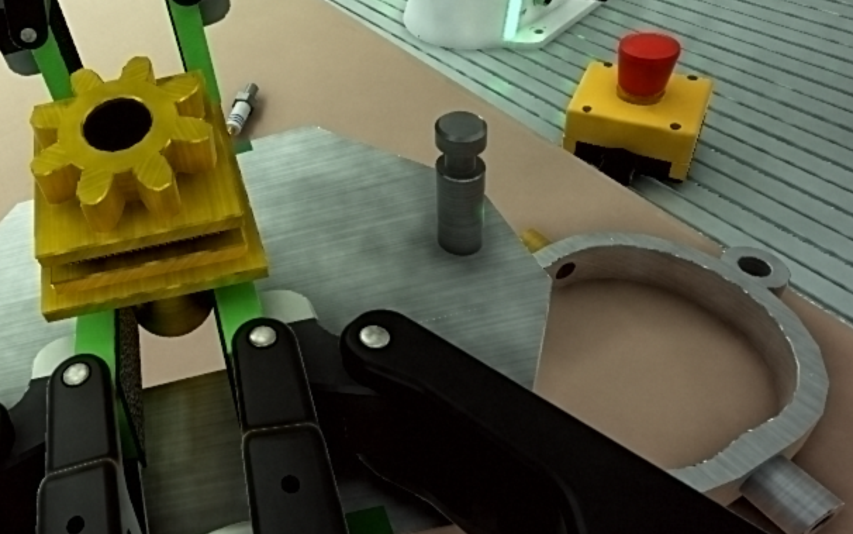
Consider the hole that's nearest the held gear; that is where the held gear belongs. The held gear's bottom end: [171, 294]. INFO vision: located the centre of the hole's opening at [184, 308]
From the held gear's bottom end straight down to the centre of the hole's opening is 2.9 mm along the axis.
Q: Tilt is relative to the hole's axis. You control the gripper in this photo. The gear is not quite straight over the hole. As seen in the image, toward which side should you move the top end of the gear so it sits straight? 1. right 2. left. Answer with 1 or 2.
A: 2
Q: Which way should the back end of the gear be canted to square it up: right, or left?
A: It should be canted left.
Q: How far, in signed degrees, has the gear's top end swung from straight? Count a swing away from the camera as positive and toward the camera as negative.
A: -12°
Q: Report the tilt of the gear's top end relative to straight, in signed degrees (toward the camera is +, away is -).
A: +12°
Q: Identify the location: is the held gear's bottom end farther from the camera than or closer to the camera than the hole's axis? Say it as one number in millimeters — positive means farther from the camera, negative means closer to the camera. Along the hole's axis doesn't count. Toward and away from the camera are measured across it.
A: 3
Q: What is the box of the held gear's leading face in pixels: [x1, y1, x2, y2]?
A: [129, 255, 214, 337]
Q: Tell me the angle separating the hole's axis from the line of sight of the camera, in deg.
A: 37
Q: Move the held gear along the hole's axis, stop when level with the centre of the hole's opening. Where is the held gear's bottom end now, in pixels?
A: [174, 301]
